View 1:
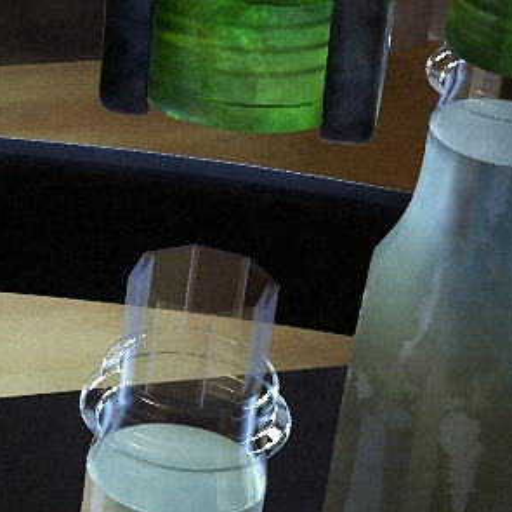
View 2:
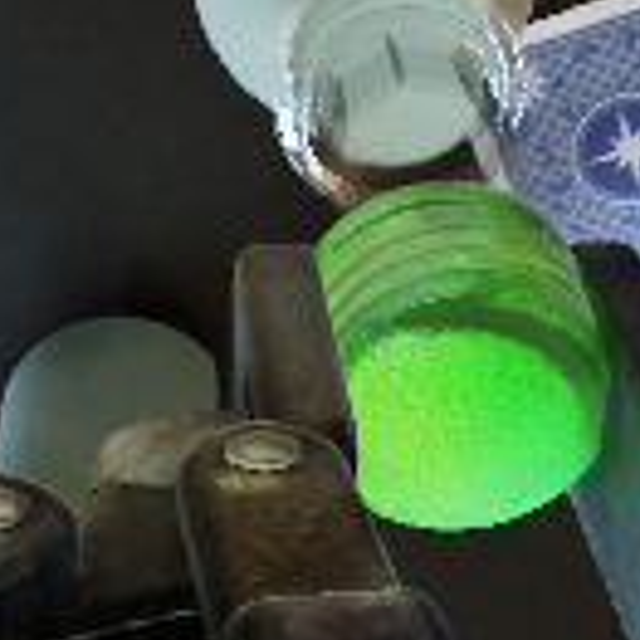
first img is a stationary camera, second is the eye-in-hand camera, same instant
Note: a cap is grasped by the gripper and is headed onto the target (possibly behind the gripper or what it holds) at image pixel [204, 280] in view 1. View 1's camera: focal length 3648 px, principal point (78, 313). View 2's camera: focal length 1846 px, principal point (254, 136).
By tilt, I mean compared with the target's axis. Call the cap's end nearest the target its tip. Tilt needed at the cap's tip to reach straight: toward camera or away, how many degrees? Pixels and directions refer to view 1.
Away, 9°
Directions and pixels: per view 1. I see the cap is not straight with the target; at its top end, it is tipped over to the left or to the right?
It is tipped to the left.
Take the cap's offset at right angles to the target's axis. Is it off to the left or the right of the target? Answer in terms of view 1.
right
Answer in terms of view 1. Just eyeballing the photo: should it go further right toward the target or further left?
It should go further left.
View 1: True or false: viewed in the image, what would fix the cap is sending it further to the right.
False
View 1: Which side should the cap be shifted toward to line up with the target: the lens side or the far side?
the lens side
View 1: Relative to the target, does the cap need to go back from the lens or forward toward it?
Forward toward the lens, 2 mm.
